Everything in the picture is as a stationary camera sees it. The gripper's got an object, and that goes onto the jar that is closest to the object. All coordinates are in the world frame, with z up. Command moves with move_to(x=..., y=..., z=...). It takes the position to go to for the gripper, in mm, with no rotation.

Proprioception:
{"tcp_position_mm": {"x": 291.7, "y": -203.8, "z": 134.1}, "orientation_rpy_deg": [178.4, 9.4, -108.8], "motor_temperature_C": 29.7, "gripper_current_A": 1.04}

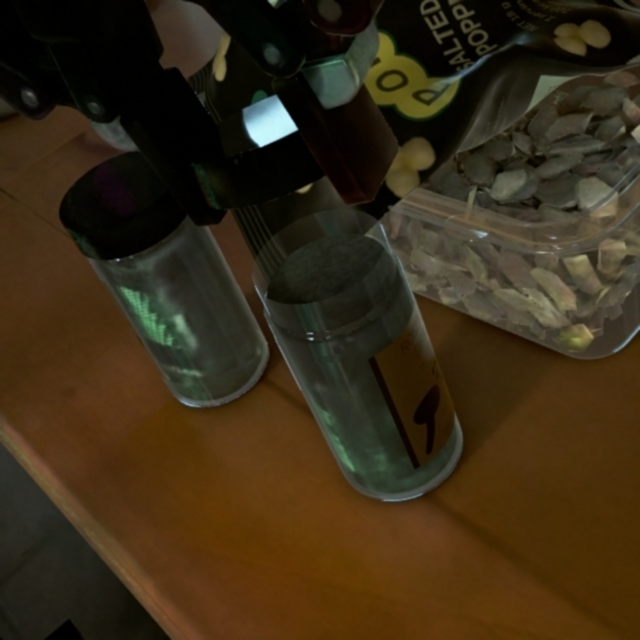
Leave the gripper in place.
move_to(x=291.7, y=-203.8, z=134.1)
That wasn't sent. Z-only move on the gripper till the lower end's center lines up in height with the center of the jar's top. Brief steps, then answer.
Now at {"x": 291.7, "y": -203.8, "z": 134.1}
Move by {"x": 0.0, "y": 0.0, "z": -40.8}
x: 291.7 + 0.0 = 291.7
y: -203.8 + 0.0 = -203.8
z: 134.1 - 40.8 = 93.3
Answer: move_to(x=291.7, y=-203.8, z=93.3)
